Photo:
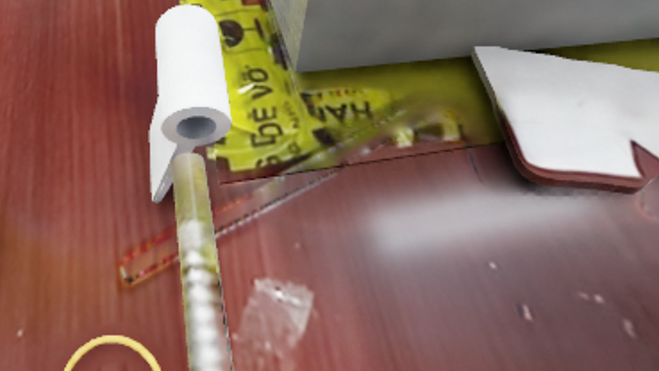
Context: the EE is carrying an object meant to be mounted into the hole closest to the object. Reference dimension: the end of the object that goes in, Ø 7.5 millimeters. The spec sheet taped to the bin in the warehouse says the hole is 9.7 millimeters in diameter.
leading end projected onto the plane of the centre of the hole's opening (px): x=184, y=128

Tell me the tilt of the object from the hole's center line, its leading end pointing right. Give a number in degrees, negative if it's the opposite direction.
-2

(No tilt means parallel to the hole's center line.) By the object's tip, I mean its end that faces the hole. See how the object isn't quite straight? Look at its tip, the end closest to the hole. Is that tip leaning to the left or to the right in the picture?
Left
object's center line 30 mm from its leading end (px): x=204, y=296
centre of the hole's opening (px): x=196, y=128
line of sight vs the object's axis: 56 degrees
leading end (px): x=187, y=162
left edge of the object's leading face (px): x=171, y=164

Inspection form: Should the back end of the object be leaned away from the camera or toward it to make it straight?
The back end should be leaned 6° away from the camera.

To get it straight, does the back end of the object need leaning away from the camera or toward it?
Away from the camera
